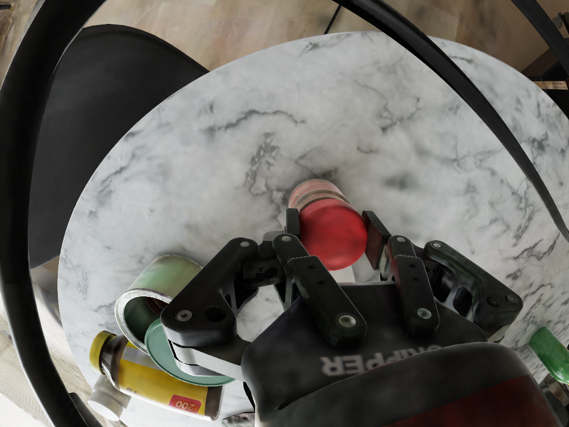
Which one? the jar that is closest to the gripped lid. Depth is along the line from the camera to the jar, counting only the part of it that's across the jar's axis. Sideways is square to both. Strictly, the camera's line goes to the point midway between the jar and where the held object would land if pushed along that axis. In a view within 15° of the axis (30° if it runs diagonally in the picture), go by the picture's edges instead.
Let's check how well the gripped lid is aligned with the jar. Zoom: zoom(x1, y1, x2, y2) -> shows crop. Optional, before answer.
zoom(250, 150, 390, 290)
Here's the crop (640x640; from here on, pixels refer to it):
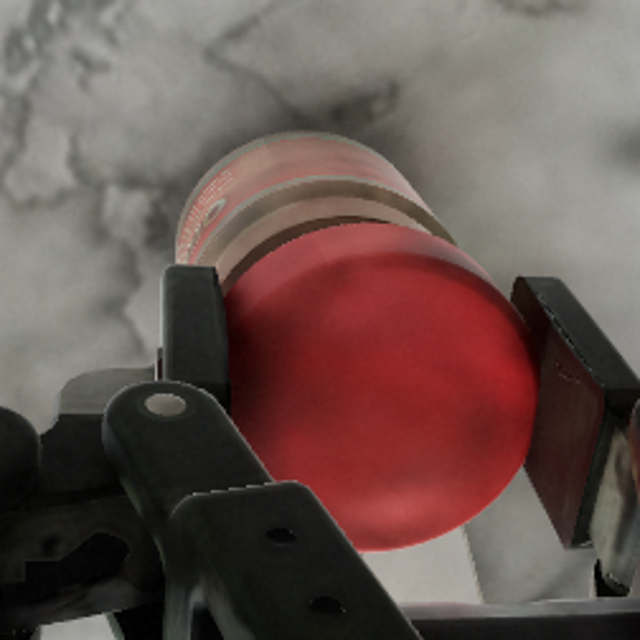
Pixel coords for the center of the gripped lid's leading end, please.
[361, 374]
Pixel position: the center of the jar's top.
[345, 351]
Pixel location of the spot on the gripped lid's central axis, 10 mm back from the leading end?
[375, 409]
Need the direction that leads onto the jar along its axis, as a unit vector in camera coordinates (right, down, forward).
[0.02, -0.33, 0.94]
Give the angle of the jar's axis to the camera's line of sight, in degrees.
24 degrees
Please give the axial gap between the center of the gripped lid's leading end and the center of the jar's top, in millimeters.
10.5 mm
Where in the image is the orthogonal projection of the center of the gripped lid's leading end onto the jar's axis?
[355, 380]
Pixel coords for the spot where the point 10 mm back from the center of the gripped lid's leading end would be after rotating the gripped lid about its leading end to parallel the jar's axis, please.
[372, 405]
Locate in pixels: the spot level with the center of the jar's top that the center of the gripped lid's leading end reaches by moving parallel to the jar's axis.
[351, 345]
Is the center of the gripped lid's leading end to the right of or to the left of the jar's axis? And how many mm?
Right, 1.0 mm
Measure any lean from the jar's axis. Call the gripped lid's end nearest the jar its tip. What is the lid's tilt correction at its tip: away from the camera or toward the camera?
The tip needs 4° away from the camera.
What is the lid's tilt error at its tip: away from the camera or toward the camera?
The tip is off by 4° toward the camera.
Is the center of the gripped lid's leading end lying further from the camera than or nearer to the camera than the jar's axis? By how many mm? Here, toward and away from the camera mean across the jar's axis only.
Nearer, 0.6 mm
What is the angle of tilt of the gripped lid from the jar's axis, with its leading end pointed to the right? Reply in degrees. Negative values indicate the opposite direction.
-1
